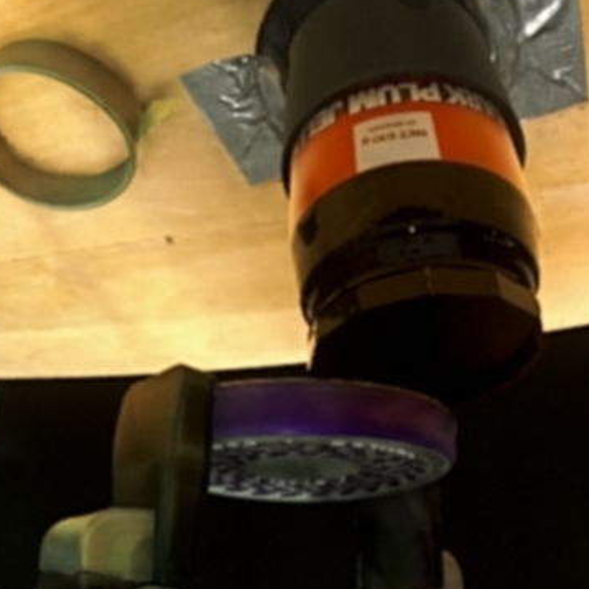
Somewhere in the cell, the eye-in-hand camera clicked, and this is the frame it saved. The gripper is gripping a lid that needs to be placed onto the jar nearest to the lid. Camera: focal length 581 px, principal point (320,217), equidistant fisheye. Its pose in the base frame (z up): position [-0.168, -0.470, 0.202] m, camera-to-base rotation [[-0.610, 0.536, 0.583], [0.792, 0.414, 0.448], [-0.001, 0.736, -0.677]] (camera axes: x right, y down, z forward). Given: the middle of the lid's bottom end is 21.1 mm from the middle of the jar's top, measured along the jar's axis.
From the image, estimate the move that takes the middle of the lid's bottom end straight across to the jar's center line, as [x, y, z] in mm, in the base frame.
[-13.9, 28.4, 0.0]

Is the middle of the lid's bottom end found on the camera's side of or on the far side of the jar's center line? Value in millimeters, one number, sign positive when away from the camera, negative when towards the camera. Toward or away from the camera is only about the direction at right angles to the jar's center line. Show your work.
Leading end at (301,434), jar at (429,362)
Gap along the axis ≈ 21.1 mm
Pushed straight on, it lands at (302,351)
Its miss has a component of 17.9 px towards the camera
Scale that way ≈ 1.98 px/mm
Offset = 17.9 / 1.98 = 9.0 mm
Answer: -9.0

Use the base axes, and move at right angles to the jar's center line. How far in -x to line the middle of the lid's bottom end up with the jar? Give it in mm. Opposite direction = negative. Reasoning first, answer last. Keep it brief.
Move right ≈ 30.2 mm, along [-0.68, 0.73, 0.00]
Move away from the camera ≈ 9.1 mm, along [0.73, 0.68, 0.00]
x: 30.2 × -0.68 + 9.1 × 0.73 = -13.9 mm
Answer: 13.9

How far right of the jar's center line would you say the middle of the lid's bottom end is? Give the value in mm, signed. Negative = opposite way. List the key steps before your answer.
Leading end at (301,434), jar at (429,362)
Gap along the axis ≈ 21.1 mm
Pushed straight on, it lands at (302,351)
Its miss has a component of 125.9 px left
Scale that way ≈ 4.16 px/mm
Offset = 125.9 / 4.16 = 30.3 mm
Answer: -30.3

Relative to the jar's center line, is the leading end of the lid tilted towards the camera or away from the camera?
Towards

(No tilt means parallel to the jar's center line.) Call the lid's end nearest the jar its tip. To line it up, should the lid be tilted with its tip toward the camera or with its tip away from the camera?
Tilt it 5° with its tip away from the camera.

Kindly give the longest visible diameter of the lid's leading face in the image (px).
309 px

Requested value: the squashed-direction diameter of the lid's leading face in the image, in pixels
90 px

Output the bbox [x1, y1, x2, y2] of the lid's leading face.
[146, 378, 455, 469]

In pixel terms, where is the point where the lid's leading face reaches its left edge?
(155,434)

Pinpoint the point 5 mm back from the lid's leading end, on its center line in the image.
(301,456)

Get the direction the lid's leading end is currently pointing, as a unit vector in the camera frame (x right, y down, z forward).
[-0.01, -0.79, 0.62]

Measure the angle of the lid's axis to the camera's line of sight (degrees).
74°

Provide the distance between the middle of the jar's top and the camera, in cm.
14.6 cm

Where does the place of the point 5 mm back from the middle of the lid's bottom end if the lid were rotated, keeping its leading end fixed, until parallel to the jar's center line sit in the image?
(300,456)
